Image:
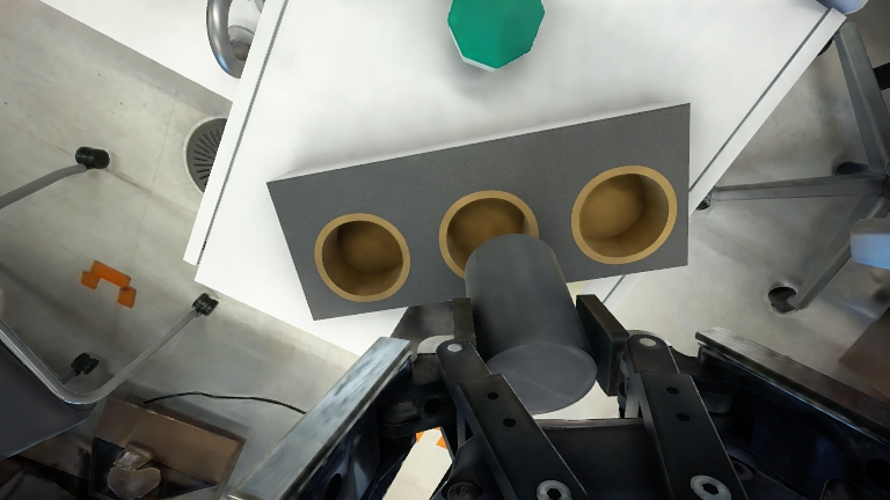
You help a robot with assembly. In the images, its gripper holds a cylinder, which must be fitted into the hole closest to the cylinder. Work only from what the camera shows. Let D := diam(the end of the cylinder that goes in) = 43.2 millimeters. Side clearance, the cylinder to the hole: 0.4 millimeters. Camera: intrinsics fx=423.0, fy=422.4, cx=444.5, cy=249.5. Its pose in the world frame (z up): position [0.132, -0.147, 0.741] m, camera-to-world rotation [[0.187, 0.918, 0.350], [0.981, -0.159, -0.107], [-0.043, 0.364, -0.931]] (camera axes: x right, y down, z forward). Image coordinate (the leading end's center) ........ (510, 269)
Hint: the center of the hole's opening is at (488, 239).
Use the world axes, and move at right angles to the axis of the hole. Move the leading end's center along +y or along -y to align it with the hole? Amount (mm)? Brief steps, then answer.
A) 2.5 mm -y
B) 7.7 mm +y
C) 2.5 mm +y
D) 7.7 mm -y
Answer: Move right ≈ -7.4 mm, along [-0.04, 1.00, 0.00]
Move farther from the camera ≈ -7.8 mm, along [1.00, 0.04, 0.00]
y: -7.4 × 1.0 + -7.8 × 0.04 = -7.7 mm
So: D
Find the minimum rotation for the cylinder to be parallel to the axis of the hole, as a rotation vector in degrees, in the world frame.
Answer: [1, -16, 0]
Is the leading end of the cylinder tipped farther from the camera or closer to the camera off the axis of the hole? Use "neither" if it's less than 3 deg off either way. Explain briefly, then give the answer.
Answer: Leading end at (510, 269)
50 mm back along its center line: (529, 355)
If it were straight, that would be at (524, 326)
The difference has a component of 32.6 px farther from the camera
At about 2.32 px/mm, that's 32.6 / 2.32 = 14.1 mm
Its tail end leans asin(14.1 / 50) = 16° that way, so its leading end points closer to the camera
So: Closer
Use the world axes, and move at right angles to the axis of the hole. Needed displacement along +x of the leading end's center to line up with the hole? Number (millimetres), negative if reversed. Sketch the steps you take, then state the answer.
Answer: Move right ≈ -7.4 mm, along [-0.04, 1.00, 0.00]
Move farther from the camera ≈ -7.8 mm, along [1.00, 0.04, 0.00]
x: -7.4 × -0.04 + -7.8 × 1.0 = -7.5 mm
So: -7.5
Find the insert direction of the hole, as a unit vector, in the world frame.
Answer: [0.00, 0.00, -1.00]
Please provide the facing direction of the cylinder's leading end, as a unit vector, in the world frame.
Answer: [-0.28, -0.01, -0.96]
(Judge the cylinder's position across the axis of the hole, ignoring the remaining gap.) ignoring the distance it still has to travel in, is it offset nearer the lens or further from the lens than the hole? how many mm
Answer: further from the lens, 7.8 mm
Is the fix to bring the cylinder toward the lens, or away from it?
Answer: Toward the lens, 7.8 mm.
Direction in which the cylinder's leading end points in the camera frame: [-0.02, -0.61, 0.80]
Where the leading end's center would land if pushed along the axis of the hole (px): (505, 249)
